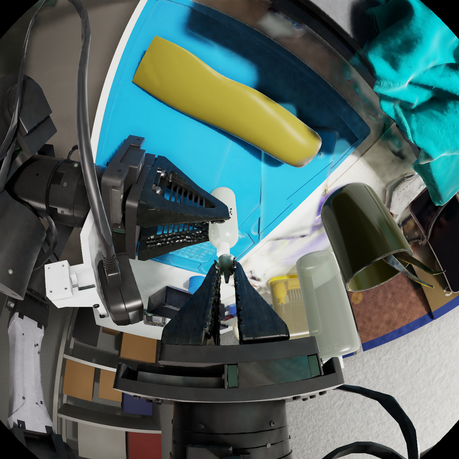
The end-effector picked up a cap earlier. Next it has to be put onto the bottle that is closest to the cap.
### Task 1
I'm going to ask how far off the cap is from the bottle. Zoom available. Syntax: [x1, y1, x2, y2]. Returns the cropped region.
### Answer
[170, 230, 270, 330]
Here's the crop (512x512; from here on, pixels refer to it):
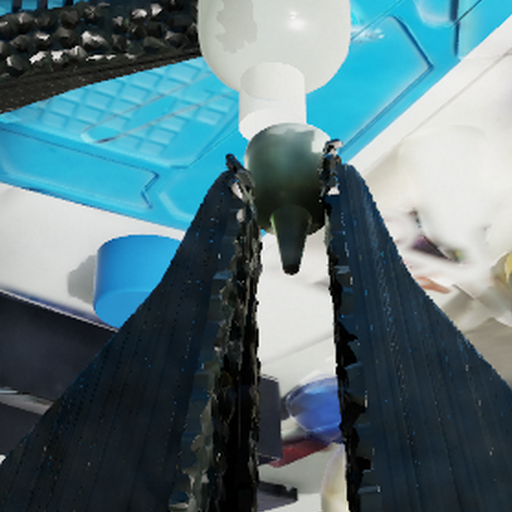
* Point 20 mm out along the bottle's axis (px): [274, 236]
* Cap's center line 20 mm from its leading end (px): [291, 249]
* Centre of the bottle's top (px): [272, 127]

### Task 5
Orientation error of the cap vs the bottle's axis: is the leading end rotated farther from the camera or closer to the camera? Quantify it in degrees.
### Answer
Farther, 14°

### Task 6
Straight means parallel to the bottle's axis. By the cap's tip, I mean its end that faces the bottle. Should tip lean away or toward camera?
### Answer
toward
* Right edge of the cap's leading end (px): [337, 155]

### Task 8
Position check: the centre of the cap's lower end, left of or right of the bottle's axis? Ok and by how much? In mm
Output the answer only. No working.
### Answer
Right, 3 mm

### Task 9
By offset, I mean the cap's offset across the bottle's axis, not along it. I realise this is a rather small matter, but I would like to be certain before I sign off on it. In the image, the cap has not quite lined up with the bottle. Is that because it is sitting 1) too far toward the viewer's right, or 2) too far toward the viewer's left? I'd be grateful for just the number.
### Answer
1
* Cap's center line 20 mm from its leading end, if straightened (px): [294, 268]
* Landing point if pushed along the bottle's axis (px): [290, 129]
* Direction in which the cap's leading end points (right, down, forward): [-0.02, -0.56, 0.83]
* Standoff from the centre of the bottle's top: 5 mm

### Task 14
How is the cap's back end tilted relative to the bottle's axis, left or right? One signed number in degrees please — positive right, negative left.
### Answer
-1

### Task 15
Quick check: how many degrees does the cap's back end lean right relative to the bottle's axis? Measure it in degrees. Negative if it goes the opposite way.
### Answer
-1
